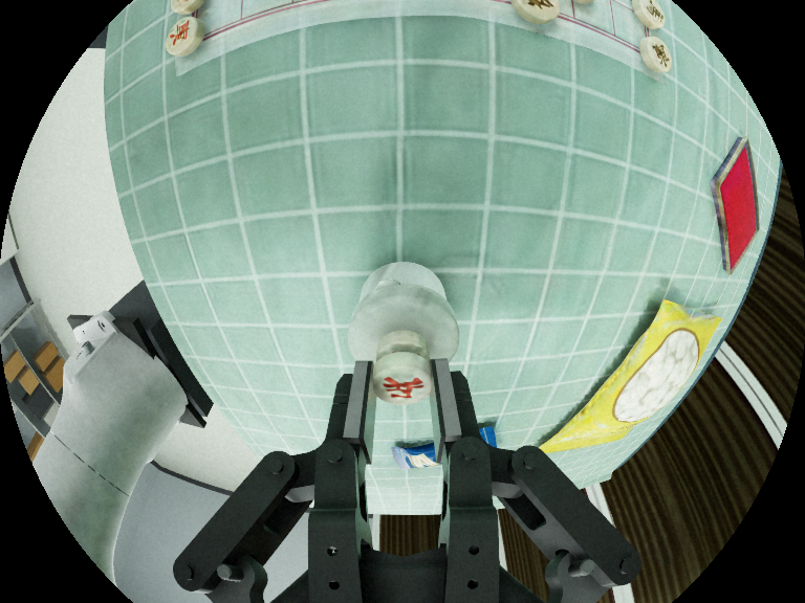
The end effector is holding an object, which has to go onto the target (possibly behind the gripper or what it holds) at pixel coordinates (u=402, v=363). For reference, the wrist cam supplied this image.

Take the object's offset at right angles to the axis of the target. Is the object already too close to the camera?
Yes
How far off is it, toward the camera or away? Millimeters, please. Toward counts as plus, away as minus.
+4.5 mm
